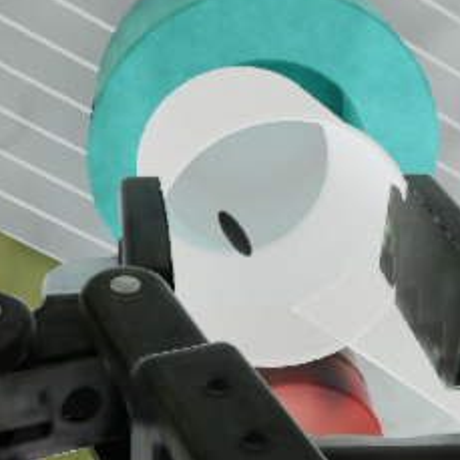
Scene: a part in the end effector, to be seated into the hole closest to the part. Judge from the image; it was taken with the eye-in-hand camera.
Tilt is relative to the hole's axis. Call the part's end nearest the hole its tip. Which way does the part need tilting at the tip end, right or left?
Right
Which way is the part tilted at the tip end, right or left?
Left
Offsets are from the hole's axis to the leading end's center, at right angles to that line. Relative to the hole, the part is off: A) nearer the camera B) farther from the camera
A
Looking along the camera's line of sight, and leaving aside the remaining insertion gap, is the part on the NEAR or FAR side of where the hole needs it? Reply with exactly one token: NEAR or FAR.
NEAR
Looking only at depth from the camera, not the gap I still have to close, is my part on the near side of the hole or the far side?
It's on the near side.
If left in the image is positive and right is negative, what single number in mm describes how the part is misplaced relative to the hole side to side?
+6 mm
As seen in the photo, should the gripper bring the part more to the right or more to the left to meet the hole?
It should bring it more to the right.
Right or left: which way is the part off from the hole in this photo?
It's off to the left.
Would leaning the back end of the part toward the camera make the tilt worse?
Yes
